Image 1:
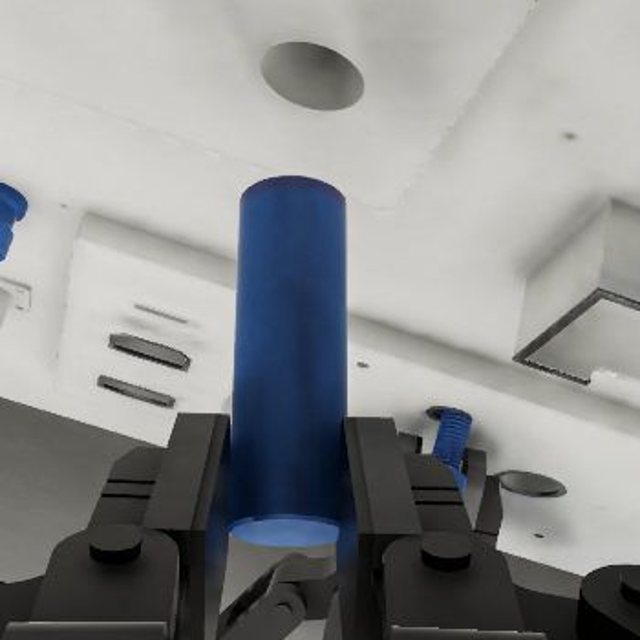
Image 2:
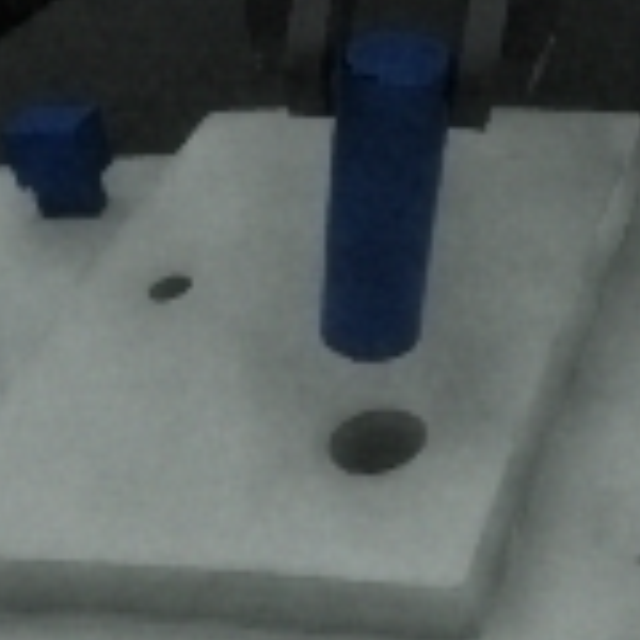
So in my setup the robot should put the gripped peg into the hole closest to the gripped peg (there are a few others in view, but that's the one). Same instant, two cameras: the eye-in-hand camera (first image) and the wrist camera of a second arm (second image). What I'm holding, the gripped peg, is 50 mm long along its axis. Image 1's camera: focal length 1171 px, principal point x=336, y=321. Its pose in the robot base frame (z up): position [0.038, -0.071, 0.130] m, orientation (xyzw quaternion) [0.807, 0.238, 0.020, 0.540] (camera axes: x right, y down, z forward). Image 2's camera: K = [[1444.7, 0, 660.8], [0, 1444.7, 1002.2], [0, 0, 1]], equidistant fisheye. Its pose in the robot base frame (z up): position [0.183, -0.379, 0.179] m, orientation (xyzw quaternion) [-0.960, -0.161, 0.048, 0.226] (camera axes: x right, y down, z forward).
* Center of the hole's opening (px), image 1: x=312, y=78
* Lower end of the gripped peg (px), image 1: x=293, y=201
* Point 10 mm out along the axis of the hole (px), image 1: x=297, y=129
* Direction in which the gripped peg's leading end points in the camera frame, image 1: [0.00, -0.92, 0.40]
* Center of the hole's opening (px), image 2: x=377, y=440
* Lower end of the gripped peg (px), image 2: x=370, y=332
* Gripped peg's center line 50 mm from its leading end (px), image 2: x=396, y=56
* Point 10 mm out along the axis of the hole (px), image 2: x=367, y=395
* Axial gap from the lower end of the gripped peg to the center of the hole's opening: 22.6 mm
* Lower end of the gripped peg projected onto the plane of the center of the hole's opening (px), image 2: x=391, y=437
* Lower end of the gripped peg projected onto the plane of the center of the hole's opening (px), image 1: x=327, y=80
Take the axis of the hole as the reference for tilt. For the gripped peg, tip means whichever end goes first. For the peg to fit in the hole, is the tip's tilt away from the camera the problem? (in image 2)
Yes
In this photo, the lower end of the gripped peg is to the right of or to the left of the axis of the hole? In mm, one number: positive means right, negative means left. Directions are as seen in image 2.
2.5
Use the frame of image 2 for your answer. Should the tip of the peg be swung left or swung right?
It should be swung right.
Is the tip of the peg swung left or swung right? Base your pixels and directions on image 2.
It's swung left.
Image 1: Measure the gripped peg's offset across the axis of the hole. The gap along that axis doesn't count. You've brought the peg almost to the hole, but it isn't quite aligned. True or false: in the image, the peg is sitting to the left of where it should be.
False
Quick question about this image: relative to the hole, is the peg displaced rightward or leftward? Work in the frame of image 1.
It's displaced rightward.
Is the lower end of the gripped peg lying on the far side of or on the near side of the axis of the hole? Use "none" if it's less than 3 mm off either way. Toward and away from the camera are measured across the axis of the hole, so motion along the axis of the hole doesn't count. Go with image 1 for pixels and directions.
none
